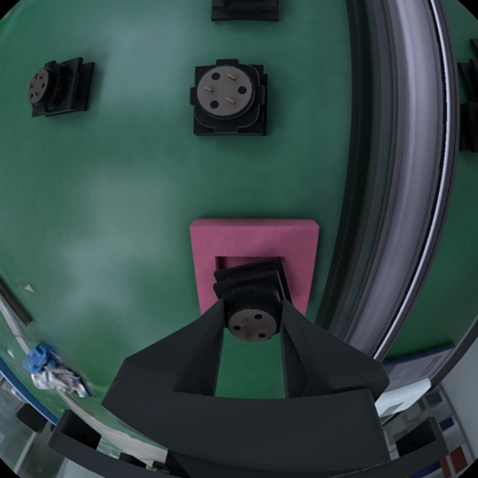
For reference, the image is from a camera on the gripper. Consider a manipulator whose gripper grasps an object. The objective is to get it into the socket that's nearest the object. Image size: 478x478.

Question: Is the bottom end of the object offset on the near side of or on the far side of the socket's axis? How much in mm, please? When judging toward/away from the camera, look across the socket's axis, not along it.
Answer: near side, 0.1 mm

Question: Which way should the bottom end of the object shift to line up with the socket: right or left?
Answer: left

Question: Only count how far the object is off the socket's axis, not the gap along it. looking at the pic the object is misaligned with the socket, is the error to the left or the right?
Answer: to the right

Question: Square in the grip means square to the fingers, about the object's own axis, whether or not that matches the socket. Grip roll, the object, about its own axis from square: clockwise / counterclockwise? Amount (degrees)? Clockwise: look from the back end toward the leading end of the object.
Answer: counterclockwise, 18 degrees

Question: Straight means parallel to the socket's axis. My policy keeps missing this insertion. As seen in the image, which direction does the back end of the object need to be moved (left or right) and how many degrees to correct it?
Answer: Right, 2 degrees

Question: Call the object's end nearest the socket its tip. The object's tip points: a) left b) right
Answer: b

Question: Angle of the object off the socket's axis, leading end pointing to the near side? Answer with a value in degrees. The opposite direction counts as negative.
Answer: +1

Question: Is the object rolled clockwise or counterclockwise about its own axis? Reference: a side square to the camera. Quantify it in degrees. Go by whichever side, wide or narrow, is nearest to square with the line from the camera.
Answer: counterclockwise, 19 degrees

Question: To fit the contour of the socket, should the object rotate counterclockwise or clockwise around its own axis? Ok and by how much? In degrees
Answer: clockwise, 17 degrees

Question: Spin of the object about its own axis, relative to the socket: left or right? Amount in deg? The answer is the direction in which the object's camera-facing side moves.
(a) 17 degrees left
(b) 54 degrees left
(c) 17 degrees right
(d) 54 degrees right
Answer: a

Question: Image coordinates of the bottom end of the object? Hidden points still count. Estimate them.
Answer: x=255, y=289

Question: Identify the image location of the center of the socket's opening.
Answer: x=249, y=284

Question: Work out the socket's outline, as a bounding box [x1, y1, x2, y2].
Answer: [214, 256, 285, 307]

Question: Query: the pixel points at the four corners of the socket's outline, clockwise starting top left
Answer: x=214, y=256, x=285, y=256, x=280, y=307, x=219, y=306

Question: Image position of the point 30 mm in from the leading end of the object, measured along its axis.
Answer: x=253, y=320

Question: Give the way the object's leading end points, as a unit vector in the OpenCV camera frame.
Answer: [0.10, -0.39, 0.91]

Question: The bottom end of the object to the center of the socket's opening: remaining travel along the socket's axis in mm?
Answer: 6.2 mm

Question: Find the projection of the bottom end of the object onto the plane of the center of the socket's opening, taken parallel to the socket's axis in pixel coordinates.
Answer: x=255, y=284

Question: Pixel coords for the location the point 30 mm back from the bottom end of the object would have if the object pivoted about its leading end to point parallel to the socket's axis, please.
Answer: x=255, y=319

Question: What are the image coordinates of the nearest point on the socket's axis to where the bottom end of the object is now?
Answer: x=249, y=289

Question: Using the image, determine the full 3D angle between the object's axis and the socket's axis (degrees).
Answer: 2 degrees
